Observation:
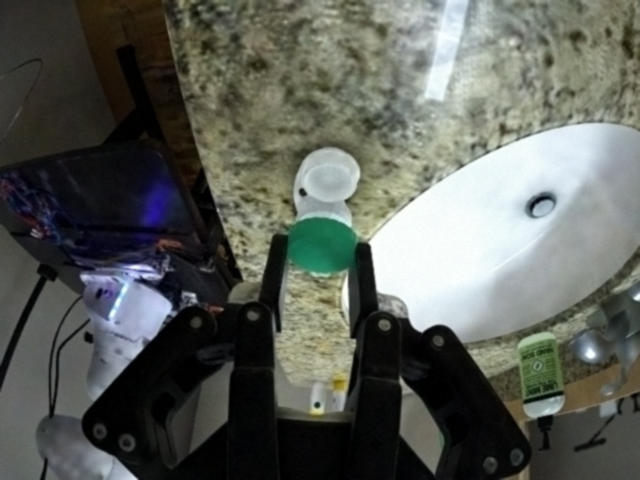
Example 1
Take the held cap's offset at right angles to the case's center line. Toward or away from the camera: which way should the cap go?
Toward the camera
